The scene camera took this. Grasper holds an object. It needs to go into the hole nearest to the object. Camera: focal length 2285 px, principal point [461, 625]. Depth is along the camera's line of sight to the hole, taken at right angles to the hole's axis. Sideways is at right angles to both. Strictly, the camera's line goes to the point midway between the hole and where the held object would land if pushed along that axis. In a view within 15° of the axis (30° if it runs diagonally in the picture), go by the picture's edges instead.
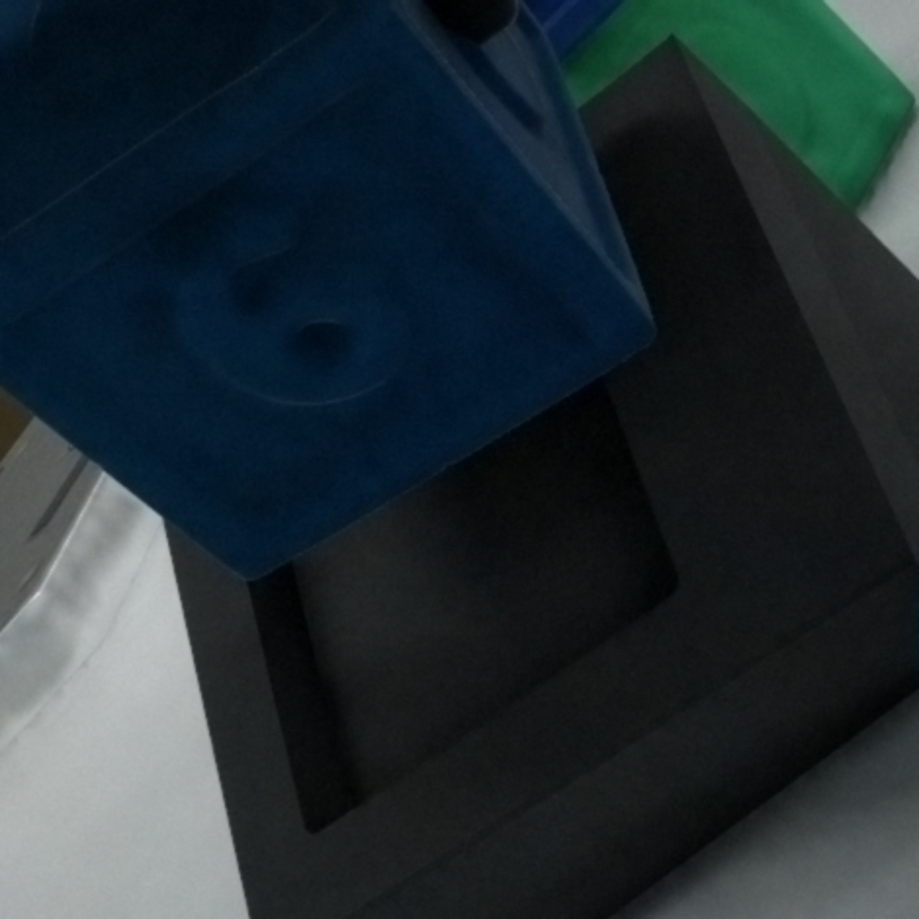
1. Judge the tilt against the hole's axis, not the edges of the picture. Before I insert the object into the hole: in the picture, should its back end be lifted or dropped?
Dropped

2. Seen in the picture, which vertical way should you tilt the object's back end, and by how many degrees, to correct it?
Down, 8°

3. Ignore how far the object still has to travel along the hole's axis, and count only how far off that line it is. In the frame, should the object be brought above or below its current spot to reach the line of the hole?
Below

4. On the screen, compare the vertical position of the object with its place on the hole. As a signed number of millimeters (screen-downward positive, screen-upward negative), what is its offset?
-21.1 mm

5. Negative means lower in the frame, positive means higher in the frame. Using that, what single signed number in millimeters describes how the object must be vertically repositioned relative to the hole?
-21.1 mm
